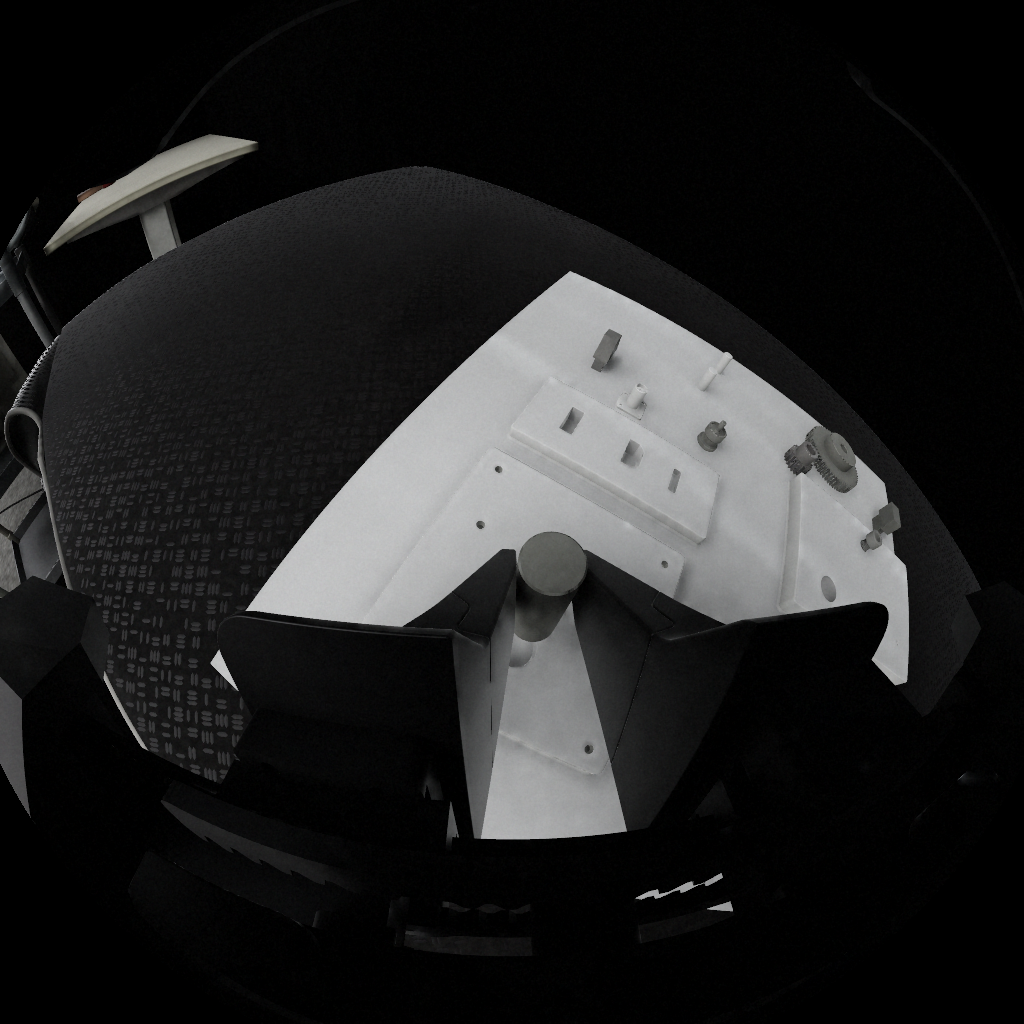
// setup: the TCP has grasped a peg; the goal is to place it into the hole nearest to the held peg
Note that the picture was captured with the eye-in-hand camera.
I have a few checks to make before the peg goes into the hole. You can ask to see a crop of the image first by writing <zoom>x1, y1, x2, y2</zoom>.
<zoom>460, 520, 640, 700</zoom>
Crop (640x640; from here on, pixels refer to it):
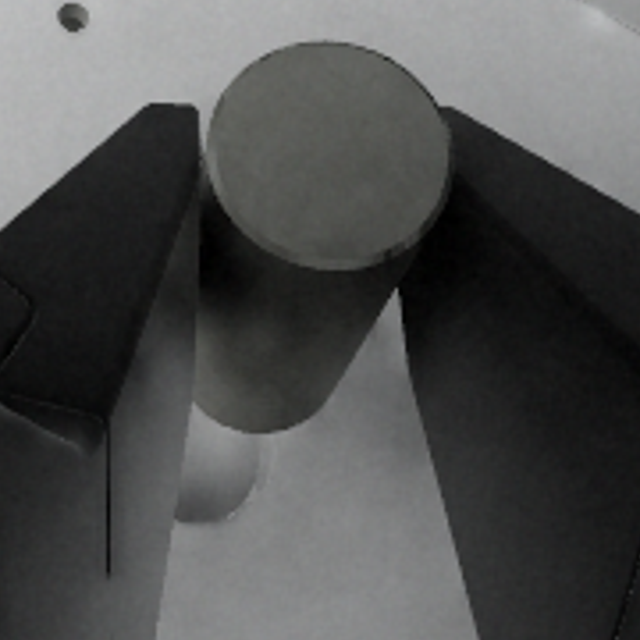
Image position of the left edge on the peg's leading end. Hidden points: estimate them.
(174, 354)
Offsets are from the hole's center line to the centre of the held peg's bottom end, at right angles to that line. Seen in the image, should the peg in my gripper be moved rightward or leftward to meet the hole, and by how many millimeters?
Leftward, 2.1 mm
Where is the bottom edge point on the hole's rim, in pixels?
(196, 524)
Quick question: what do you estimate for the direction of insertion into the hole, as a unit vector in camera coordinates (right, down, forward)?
[-0.18, 0.46, 0.87]
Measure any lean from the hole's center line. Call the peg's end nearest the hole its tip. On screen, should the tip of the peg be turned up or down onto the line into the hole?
up
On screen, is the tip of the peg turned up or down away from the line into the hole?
down
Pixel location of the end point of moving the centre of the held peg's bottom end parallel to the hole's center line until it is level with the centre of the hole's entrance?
(215, 393)
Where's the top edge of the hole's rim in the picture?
(196, 369)
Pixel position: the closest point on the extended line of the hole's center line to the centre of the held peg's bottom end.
(237, 413)
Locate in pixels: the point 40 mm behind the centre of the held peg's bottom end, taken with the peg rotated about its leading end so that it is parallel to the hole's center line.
(386, 233)
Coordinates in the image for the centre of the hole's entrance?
(196, 446)
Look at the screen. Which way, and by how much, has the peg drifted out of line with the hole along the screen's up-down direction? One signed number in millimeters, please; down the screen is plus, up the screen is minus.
-6.0 mm
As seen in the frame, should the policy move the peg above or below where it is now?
Below
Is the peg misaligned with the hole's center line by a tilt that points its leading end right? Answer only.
Yes
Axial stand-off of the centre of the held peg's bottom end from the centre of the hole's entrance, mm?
Hard to tell from nearly end-on: about 19 to 35 mm. A side view would help.
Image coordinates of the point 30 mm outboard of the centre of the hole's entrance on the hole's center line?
(258, 397)
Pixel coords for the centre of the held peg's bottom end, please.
(258, 353)
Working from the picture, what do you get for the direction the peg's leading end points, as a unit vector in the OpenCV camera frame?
[-0.05, 0.51, 0.86]
